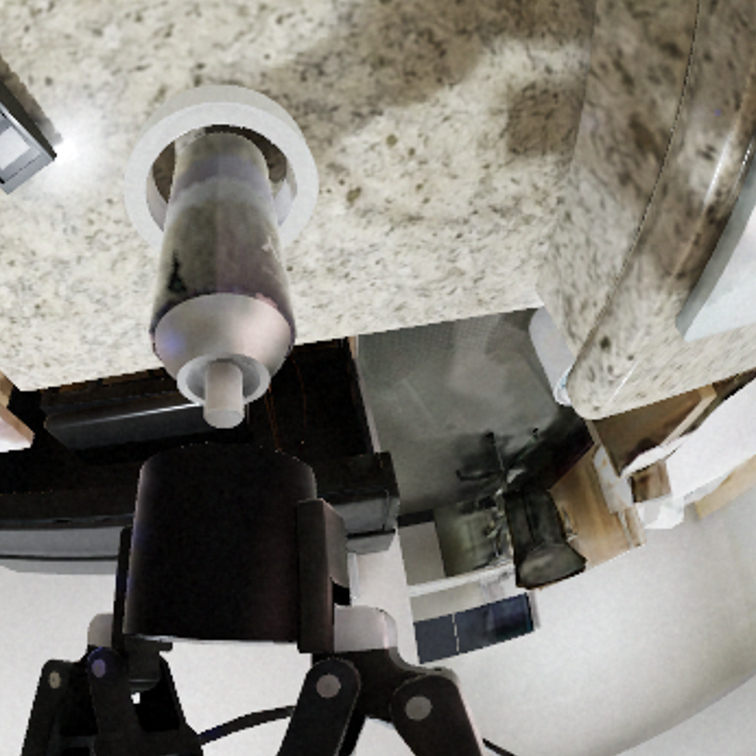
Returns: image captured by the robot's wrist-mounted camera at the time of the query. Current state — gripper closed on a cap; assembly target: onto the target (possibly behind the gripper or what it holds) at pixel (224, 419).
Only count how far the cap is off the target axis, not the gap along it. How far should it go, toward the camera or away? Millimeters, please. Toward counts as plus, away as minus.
+6.5 mm
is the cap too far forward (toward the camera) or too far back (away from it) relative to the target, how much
too far back, 6.5 mm
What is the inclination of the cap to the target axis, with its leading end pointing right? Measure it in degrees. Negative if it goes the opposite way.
4
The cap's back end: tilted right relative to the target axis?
no
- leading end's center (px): (227, 482)
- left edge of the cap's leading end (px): (141, 477)
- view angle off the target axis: 59 deg
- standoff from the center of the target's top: 17.7 mm
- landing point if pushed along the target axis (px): (225, 430)
